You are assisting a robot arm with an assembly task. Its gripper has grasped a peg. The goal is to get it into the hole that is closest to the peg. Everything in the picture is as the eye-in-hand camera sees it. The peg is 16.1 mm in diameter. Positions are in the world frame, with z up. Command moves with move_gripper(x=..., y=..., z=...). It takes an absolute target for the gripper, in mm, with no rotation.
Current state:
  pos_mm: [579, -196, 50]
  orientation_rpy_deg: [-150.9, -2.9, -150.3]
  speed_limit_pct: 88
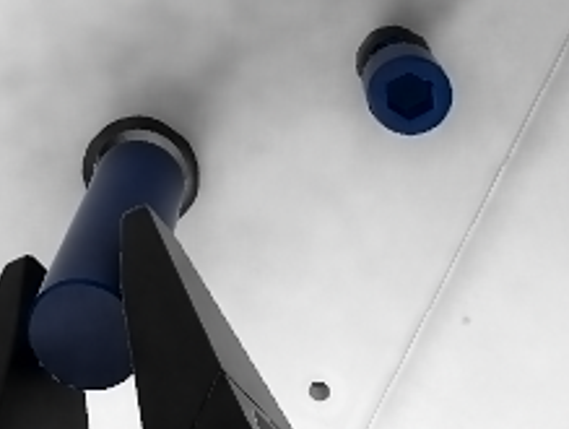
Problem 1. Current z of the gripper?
50
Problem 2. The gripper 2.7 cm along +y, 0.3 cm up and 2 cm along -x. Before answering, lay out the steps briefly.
Now at [579, -196, 50]
Move by [-20, 27, 3]
x: 579 - 20 = 559
y: -196 + 27 = -169
z: 50 + 3 = 53
Answer: move_gripper(x=559, y=-169, z=53)
